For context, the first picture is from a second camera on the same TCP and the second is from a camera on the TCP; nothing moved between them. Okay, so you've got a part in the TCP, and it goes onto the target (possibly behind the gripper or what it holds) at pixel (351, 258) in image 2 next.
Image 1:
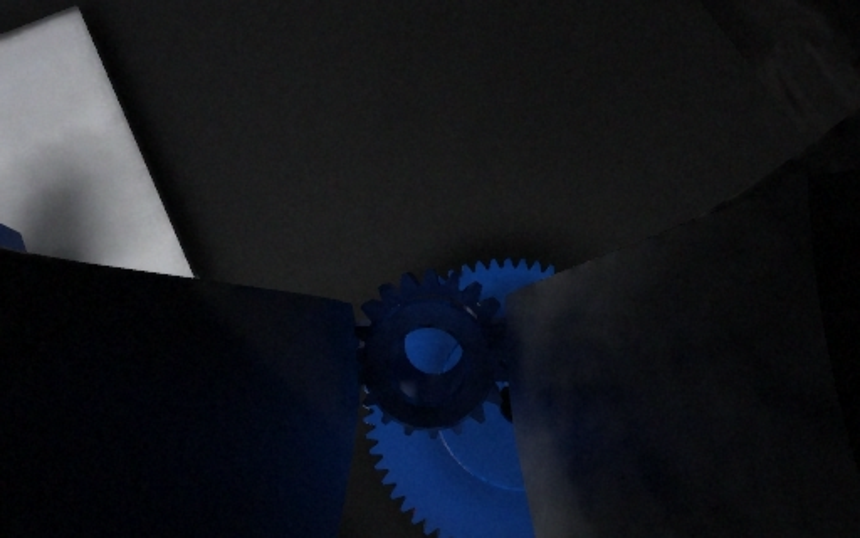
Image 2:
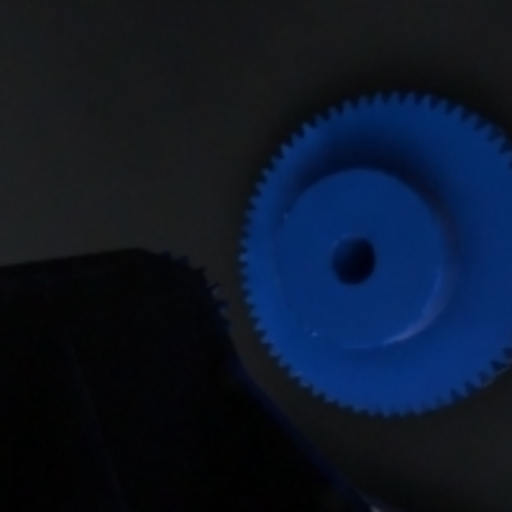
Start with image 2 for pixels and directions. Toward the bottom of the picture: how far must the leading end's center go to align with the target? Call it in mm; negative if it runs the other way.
-7.3
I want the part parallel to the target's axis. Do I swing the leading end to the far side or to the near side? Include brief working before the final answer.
Leading end at [171, 316]
10 mm back along its center line: [140, 336]
If it were straight, that would be at [131, 321]
The difference has a component of 5.6 px to the near side
At about 4.84 px/mm, that's 5.6 / 4.84 = 1.2 mm
Its back end leans asin(1.2 / 10) = 7° that way, so its leading end points to the far side
=> near side
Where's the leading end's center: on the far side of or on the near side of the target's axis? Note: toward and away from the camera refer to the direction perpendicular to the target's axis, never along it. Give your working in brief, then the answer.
Leading end at [171, 316], target at [351, 258]
Gap along the axis ≈ 32.8 mm
Pushed straight on, it lands at [272, 304]
Its miss has a component of 83.1 px to the far side
Scale that way ≈ 4.65 px/mm
Offset = 83.1 / 4.65 = 17.9 mm
=> far side
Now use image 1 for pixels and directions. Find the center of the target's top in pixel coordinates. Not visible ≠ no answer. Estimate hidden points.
[521, 400]
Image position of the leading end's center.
[434, 344]
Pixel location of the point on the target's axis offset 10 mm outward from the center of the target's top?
[530, 397]
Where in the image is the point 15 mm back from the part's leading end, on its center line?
[430, 359]
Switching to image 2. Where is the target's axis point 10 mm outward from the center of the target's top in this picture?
[327, 259]
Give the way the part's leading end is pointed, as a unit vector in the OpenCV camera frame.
[0.47, -0.32, 0.82]
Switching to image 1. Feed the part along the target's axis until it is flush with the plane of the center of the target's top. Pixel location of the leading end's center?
[428, 367]
